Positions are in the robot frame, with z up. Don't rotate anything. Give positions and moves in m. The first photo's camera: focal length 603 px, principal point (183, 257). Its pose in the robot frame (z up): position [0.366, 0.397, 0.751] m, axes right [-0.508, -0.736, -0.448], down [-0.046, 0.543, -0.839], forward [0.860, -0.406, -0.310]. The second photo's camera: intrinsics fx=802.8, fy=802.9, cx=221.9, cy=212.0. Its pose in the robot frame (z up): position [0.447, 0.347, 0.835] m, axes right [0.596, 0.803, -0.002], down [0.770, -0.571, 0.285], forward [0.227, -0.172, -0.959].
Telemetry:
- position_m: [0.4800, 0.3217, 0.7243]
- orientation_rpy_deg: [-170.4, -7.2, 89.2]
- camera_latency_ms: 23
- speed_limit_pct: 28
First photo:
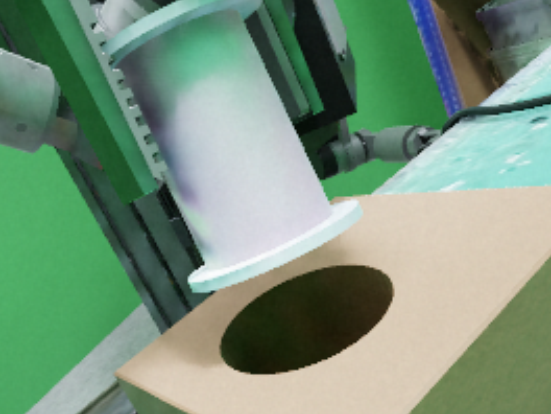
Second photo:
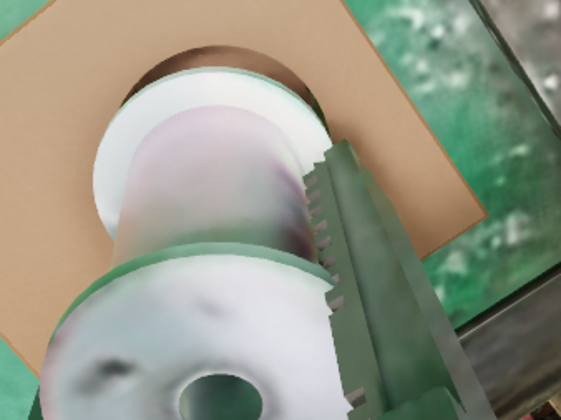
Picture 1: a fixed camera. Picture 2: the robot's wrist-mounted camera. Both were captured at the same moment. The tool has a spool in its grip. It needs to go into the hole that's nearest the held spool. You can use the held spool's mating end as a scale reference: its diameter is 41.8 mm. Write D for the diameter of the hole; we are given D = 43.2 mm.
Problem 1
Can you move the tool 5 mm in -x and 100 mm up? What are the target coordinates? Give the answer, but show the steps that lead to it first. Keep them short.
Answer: Now at [0.4800, 0.3217, 0.7243]
Move by [-0.0050, 0.0000, 0.1000]
x: 0.4800 - 0.0050 = 0.4750
y: 0.3217 + 0.0000 = 0.3217
z: 0.7243 + 0.1000 = 0.8243
So: [0.4750, 0.3217, 0.8243]

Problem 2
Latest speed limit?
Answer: 28%
